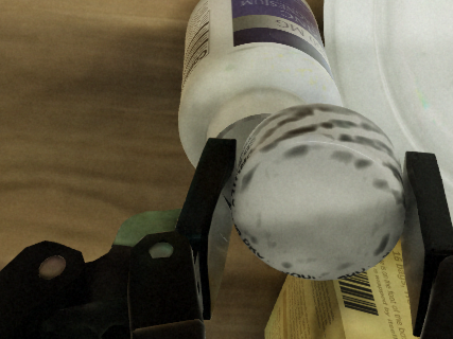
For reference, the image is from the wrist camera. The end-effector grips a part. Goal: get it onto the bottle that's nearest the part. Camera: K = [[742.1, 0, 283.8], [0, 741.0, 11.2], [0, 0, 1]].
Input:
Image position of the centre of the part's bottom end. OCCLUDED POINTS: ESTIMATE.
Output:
[320, 169]
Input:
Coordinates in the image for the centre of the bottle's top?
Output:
[266, 167]
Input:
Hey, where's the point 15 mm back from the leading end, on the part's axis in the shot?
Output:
[317, 207]
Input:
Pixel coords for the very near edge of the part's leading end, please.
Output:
[309, 99]
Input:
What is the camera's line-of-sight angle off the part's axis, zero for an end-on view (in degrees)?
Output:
34°
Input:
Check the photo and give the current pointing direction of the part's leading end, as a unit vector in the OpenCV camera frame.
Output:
[0.09, -0.38, 0.92]
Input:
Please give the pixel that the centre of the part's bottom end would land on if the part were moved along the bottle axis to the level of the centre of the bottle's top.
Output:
[316, 154]
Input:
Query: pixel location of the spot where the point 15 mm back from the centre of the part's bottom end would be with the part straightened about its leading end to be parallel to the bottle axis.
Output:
[328, 207]
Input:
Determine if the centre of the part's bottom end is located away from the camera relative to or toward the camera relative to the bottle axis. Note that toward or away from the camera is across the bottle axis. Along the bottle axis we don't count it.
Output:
toward
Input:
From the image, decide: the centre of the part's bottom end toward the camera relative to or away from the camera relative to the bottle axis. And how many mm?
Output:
toward, 1 mm
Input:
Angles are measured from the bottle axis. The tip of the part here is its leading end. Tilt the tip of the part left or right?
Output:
Left
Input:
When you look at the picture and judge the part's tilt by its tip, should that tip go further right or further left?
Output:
The tip should go further left.
